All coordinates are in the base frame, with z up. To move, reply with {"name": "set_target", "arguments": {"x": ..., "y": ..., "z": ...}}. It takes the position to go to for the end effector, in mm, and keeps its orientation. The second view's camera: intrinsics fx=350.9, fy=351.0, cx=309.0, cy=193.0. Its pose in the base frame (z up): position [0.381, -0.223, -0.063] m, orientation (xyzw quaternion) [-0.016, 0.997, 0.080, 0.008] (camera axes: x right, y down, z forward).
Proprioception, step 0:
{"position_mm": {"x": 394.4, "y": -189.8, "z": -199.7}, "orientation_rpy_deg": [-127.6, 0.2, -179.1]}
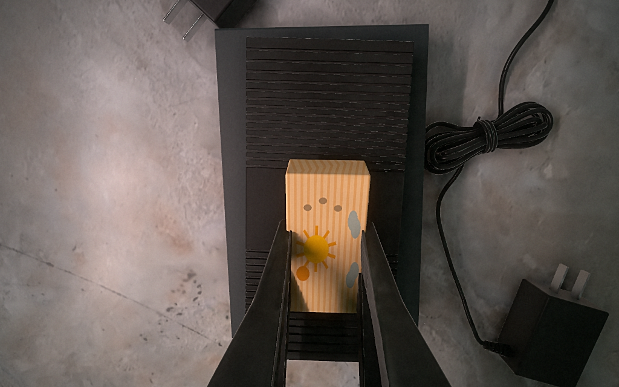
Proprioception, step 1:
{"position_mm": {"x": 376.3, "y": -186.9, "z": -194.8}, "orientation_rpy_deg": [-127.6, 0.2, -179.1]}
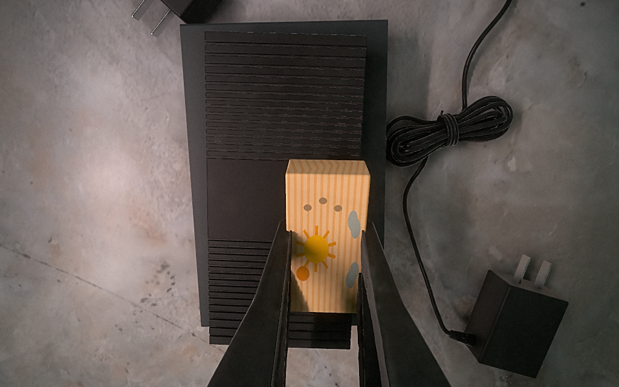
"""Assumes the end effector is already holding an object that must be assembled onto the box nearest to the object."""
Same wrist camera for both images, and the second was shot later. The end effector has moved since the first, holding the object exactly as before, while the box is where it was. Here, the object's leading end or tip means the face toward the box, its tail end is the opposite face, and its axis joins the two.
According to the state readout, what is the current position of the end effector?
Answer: {"x": 376.3, "y": -186.9, "z": -194.8}

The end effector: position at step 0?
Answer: {"x": 394.4, "y": -189.8, "z": -199.7}

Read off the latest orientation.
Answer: [-127.6, 0.2, -179.1]
